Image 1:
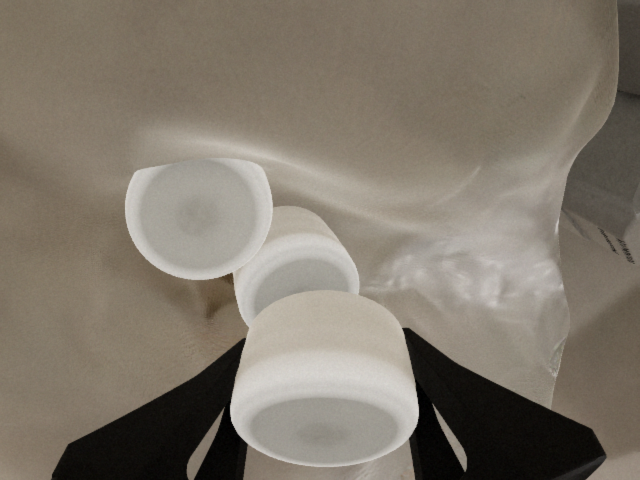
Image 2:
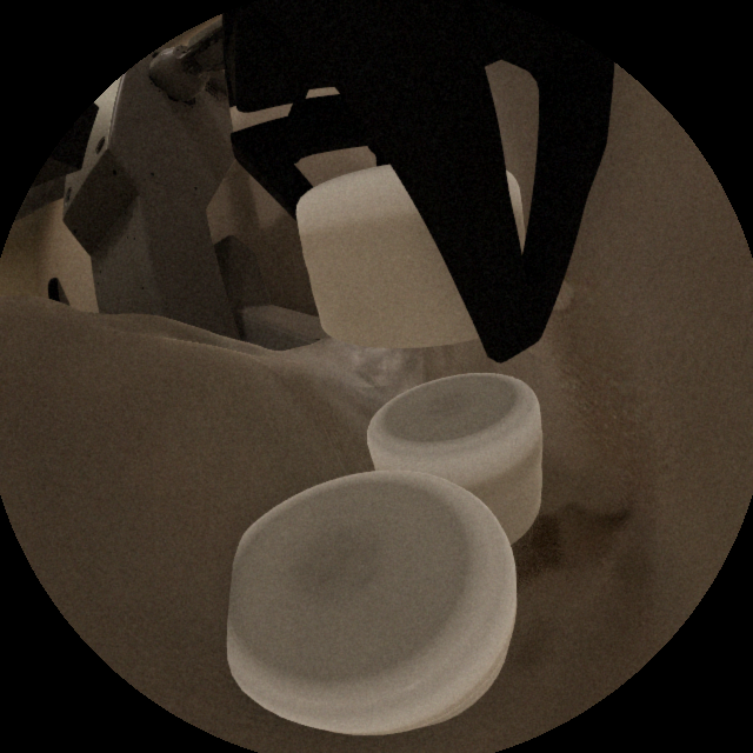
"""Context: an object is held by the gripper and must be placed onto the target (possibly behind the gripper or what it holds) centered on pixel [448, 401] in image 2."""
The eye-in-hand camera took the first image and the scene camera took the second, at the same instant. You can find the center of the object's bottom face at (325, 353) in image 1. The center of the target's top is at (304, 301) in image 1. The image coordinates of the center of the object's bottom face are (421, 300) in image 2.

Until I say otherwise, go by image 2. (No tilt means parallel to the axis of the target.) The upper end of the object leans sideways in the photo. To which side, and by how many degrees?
Right, 9°
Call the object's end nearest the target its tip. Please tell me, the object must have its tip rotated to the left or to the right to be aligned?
To the right.
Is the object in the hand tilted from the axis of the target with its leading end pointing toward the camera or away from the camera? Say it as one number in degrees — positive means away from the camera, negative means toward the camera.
17
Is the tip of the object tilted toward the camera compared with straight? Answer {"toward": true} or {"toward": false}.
{"toward": false}
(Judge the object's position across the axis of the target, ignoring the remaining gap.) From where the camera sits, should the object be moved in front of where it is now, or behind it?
behind
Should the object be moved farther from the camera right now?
Yes
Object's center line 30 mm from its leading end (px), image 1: (324, 431)
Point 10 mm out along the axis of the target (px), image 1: (310, 317)
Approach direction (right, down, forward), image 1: [-0.30, -0.44, 0.85]
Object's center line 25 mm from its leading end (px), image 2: (408, 205)
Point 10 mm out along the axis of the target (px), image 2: (440, 369)
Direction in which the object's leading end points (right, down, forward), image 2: [0.17, 0.83, 0.54]
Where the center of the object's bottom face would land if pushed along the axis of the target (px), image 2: (447, 402)
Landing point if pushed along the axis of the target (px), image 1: (302, 301)
